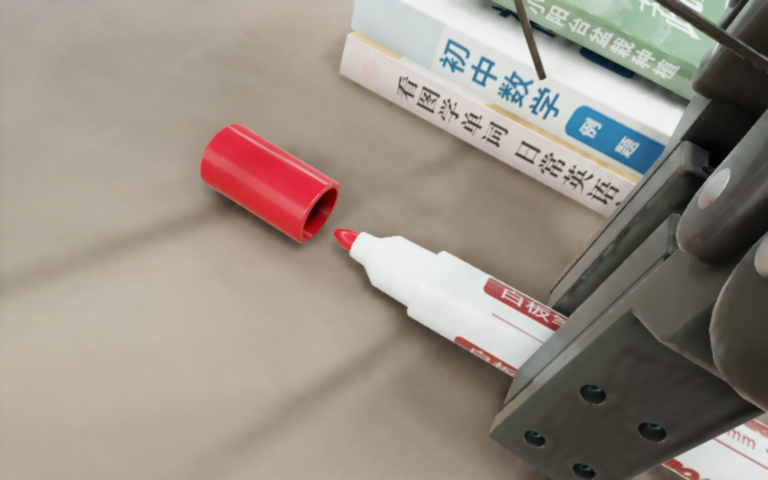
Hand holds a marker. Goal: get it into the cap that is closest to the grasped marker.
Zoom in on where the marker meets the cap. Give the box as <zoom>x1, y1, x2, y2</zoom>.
<zoom>280, 140, 450, 310</zoom>
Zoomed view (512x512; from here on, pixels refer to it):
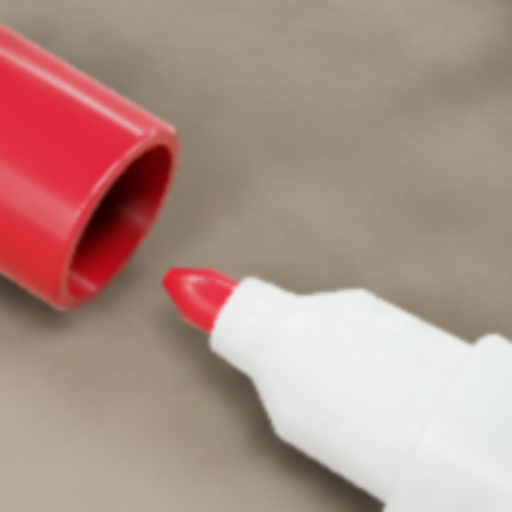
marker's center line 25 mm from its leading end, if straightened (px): (441, 446)
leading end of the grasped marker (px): (168, 276)
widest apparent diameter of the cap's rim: 176 px
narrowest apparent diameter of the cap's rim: 54 px
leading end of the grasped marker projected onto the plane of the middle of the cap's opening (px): (113, 242)
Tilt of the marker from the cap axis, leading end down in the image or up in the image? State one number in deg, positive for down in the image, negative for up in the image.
2
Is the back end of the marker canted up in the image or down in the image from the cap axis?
up
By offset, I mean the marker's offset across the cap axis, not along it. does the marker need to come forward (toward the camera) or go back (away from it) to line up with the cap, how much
forward, 1.3 mm
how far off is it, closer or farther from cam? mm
farther, 1.3 mm
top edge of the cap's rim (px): (167, 146)
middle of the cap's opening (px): (120, 221)
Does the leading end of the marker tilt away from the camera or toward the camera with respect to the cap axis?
away
